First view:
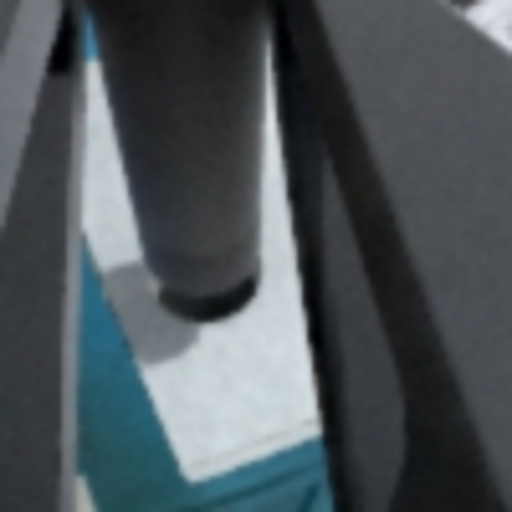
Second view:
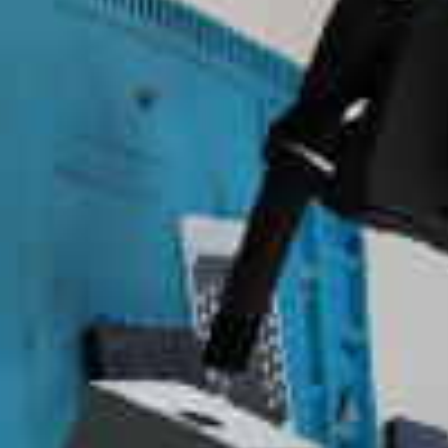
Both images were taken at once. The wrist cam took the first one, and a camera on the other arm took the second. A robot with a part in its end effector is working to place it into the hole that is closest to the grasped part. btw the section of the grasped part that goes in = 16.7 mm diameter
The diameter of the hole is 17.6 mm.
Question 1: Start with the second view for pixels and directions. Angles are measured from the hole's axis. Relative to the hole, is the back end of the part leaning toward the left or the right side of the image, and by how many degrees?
Toward the left side, 4 degrees
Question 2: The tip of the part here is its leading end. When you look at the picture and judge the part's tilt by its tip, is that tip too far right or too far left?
The tip is too far right.
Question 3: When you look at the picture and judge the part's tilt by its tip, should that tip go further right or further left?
The tip should go further left.
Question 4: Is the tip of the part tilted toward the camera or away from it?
toward
